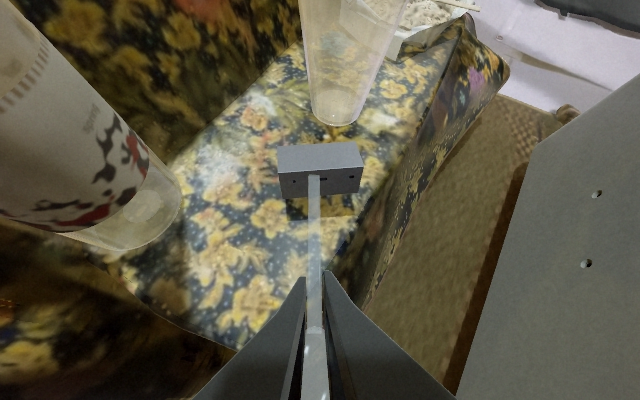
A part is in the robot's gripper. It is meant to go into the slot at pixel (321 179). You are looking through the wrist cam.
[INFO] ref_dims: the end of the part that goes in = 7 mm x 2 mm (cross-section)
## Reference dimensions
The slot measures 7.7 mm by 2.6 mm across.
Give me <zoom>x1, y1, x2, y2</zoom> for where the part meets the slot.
<zoom>250, 140, 350, 240</zoom>
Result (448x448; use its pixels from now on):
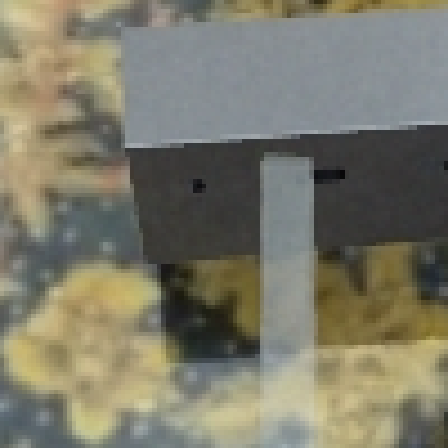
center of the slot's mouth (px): (320, 176)
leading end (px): (287, 157)
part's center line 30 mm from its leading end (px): (288, 357)
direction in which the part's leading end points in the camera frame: [-0.02, -0.88, 0.48]
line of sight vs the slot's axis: 46.9°
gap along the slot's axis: 2.9 mm
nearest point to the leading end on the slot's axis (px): (323, 190)
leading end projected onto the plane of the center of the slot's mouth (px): (285, 143)
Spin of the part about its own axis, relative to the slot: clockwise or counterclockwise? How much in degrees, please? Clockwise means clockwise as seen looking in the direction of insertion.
Can't tell exactly from this view: probably between 30.0° clockwise and 2.0° counterclockwise. I'd look again from closer, or from another side.
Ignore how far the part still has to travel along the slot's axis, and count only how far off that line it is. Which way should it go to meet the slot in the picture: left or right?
Right
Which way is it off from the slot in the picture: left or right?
Left
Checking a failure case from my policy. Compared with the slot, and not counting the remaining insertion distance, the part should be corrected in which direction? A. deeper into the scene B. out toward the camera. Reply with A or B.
A
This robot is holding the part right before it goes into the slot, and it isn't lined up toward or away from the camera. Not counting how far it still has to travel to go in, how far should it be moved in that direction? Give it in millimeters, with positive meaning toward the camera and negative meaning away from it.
-7.8 mm
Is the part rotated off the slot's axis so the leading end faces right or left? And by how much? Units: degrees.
right, 7.3°
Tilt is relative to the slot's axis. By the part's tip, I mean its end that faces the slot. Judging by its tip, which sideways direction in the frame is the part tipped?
Right
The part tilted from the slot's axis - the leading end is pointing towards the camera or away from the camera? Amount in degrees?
towards, 9.3°
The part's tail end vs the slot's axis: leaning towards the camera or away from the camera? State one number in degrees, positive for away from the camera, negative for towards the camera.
9.3
